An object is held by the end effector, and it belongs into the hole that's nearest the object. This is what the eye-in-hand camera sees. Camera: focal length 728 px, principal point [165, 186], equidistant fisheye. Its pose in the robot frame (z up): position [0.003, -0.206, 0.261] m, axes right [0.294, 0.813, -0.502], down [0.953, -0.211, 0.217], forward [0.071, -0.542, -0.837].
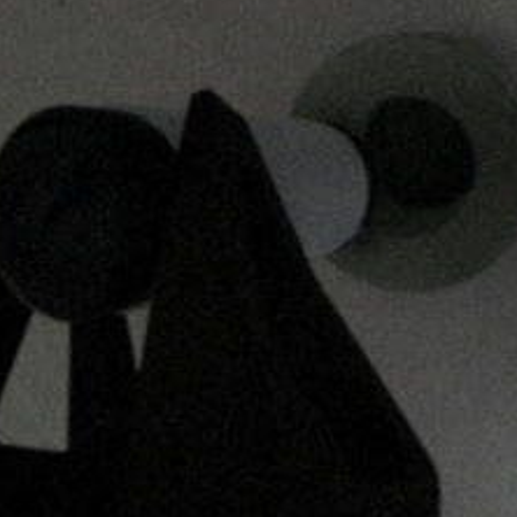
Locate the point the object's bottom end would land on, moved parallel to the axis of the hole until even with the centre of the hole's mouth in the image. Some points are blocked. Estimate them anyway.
[319, 185]
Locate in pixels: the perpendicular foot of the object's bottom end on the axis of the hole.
[400, 171]
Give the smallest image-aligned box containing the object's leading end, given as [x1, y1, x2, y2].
[253, 120, 379, 255]
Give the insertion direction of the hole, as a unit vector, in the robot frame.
[0.00, 0.00, -1.00]
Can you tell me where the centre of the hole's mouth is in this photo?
[403, 168]
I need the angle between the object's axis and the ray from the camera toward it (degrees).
20.3 degrees
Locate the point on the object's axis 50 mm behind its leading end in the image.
[247, 197]
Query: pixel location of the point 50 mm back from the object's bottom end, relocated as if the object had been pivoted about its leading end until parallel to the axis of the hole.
[252, 231]
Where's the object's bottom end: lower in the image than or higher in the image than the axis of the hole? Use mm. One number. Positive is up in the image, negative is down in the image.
-9.1
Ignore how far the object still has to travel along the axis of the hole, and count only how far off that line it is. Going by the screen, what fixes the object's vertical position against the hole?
Bring it higher
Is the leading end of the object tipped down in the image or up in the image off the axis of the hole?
down
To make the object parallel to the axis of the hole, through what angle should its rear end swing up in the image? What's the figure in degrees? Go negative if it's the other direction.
-9.8
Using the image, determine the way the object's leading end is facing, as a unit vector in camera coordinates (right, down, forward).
[0.53, -0.04, 0.85]
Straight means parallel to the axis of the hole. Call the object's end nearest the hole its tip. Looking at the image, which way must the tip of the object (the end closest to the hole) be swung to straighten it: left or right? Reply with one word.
left
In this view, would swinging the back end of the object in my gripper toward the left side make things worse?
Yes
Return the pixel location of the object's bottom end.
[314, 188]
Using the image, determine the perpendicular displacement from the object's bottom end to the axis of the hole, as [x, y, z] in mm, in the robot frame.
[0.9, 29.1, 0.0]
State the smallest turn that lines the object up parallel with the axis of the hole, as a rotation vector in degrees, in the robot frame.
[1, 10, 0]
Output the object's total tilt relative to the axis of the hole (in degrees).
10.1 degrees
